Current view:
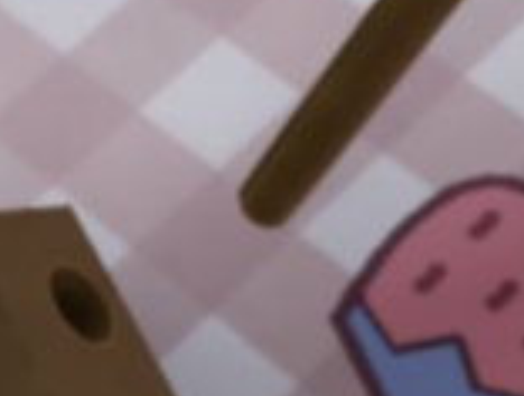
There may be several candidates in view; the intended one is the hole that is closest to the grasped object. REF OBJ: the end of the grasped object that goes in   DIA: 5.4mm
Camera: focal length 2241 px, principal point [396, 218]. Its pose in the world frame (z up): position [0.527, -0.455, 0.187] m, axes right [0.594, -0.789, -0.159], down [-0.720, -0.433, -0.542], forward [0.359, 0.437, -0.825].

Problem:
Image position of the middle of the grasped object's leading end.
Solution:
[258, 212]
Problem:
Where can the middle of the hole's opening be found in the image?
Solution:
[81, 304]
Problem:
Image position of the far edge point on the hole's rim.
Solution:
[99, 292]
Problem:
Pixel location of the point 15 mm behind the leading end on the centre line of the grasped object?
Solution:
[352, 87]
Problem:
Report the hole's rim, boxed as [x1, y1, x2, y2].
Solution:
[49, 265, 112, 343]
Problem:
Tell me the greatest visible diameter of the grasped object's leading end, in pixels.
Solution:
60 px
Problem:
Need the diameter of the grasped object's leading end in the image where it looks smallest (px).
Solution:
32 px
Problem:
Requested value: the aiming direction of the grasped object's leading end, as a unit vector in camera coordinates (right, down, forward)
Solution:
[-0.54, 0.68, 0.50]
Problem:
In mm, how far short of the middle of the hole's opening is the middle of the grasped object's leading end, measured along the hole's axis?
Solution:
15.1 mm
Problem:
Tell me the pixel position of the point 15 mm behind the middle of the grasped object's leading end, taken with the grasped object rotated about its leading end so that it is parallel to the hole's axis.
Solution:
[396, 117]
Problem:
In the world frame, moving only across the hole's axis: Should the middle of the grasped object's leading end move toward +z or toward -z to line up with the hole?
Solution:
+z
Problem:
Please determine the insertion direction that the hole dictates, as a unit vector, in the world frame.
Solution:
[-0.71, 0.54, -0.45]
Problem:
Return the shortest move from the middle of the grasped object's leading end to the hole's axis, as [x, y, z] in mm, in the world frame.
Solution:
[-4.1, -0.3, 5.9]
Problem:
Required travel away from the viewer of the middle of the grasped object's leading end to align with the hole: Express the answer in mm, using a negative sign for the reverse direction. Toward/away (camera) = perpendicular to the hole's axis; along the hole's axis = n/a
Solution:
-6.9
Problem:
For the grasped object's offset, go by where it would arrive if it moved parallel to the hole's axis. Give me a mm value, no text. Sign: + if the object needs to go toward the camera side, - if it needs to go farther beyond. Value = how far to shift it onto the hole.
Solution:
6.9
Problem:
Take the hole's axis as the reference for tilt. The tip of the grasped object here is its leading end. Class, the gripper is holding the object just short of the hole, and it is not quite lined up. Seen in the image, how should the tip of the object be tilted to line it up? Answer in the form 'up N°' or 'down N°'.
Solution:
up 15.5°
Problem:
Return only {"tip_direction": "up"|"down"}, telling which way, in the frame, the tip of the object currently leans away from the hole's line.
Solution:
{"tip_direction": "down"}
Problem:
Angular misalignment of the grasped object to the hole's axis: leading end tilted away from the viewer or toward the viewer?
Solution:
away
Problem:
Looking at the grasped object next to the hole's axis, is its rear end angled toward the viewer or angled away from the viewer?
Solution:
toward
